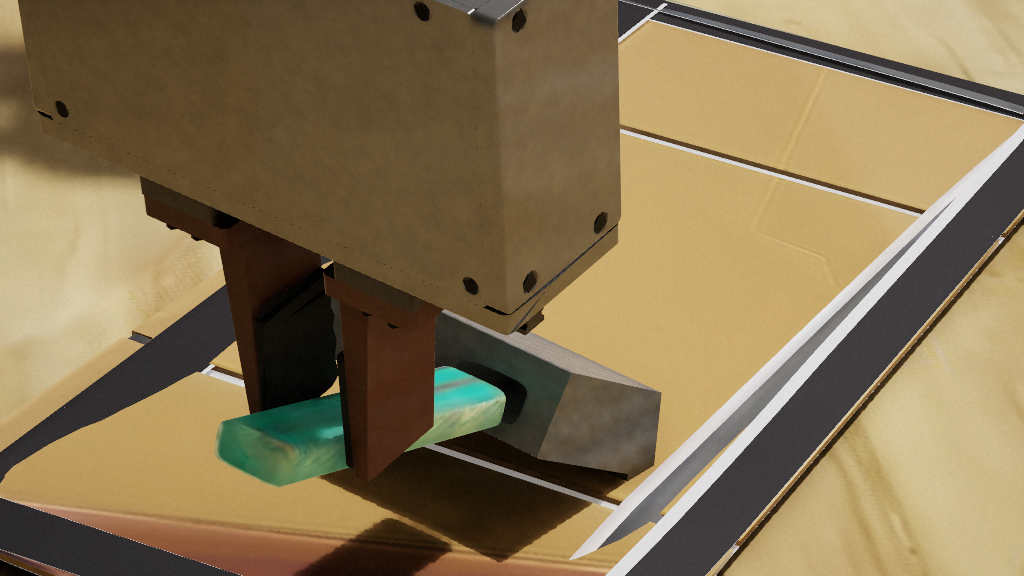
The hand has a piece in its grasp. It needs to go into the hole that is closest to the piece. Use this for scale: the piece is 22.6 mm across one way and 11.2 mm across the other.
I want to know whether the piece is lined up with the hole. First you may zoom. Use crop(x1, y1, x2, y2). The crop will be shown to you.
crop(280, 240, 600, 560)
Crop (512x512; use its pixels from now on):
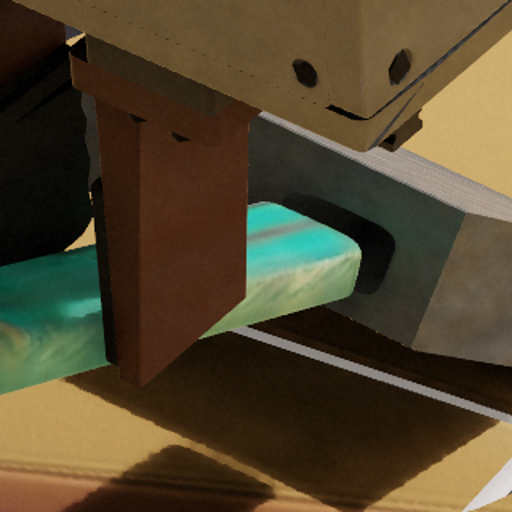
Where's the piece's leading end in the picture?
x=309, y=248
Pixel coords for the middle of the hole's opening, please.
x=331, y=242
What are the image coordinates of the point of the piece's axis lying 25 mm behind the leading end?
x=222, y=271
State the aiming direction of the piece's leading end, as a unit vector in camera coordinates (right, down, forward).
[0.55, -0.12, 0.82]
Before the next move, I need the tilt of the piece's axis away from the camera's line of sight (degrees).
35.7
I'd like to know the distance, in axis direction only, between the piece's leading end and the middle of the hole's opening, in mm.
2.4
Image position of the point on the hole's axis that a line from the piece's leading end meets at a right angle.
x=324, y=241
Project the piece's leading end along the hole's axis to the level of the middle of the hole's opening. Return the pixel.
x=316, y=249
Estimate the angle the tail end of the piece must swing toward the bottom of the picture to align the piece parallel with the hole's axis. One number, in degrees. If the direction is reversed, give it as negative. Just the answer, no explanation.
-14.8
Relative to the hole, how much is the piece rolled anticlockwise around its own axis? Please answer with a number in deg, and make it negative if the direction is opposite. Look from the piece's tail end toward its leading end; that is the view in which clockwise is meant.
0.5
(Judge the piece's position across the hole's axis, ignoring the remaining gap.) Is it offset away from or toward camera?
Away
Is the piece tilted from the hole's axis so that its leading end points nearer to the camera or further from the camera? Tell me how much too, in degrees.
3.0 degrees nearer
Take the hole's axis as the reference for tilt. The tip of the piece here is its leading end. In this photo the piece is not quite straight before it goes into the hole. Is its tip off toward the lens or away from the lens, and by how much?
Toward the lens, 3.0°
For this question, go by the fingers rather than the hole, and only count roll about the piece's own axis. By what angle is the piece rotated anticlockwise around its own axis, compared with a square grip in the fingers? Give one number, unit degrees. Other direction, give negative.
-0.8
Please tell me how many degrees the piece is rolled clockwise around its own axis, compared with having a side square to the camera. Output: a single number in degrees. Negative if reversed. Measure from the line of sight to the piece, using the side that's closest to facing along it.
34.3
